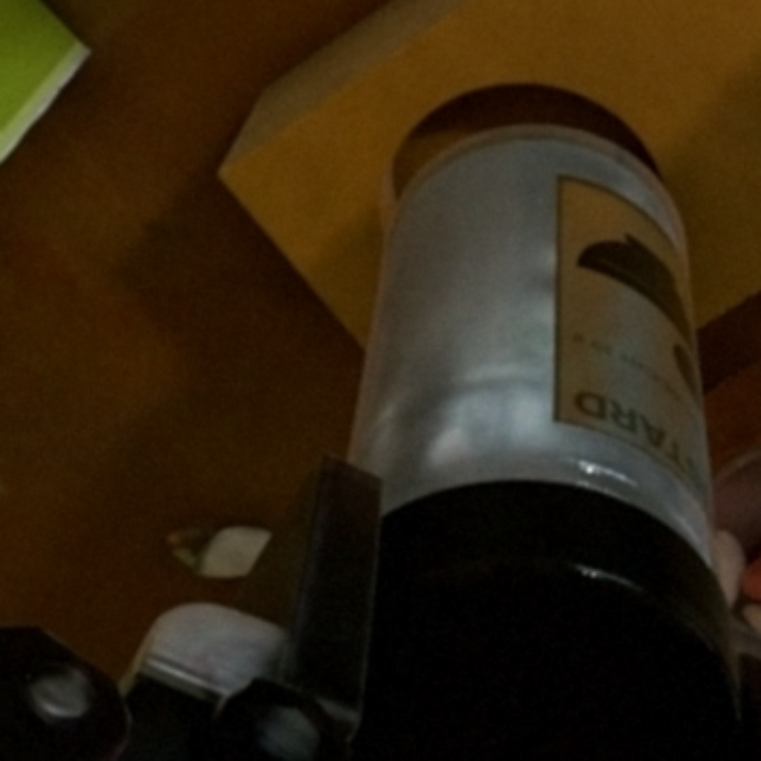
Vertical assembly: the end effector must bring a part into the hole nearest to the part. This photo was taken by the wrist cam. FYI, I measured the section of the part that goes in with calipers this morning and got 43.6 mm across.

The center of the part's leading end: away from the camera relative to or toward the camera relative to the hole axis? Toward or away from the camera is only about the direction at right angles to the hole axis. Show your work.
Leading end at [536, 249], hole at [523, 217]
Gap along the axis ≈ 15.7 mm
Pushed straight in, it lands at [540, 205]
Its miss has a component of 14.7 px toward the camera
Scale that way ≈ 5.88 px/mm
Offset = 14.7 / 5.88 = 2.5 mm
=> Toward
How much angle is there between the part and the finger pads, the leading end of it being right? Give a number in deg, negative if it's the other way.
-1
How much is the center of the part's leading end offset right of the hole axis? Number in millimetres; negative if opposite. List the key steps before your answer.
Leading end at [536, 249], hole at [523, 217]
Gap along the axis ≈ 15.7 mm
Pushed straight in, it lands at [540, 205]
Its miss has a component of 15.8 px right
Scale that way ≈ 6.46 px/mm
Offset = 15.8 / 6.46 = 2.4 mm
=> +2.4
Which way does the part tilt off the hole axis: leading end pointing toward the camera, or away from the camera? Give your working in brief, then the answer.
If it were straight, the part would be seen about 26° from end-on
It's seen about 33° from end-on
Its back end leans 33 - 26 = 7° away from the camera, so its leading end points toward the camera
=> Toward
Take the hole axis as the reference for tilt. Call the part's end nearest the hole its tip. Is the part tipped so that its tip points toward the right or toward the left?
Its tip points toward the left.
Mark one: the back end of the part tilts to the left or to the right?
right
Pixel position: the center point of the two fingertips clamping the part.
[519, 619]
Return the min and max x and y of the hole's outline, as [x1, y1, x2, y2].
[380, 82, 667, 345]
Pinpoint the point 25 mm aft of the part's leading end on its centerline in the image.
[532, 350]
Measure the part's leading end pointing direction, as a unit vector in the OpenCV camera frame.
[0.01, -0.46, 0.89]
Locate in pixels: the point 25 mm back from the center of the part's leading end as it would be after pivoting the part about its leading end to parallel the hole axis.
[527, 331]
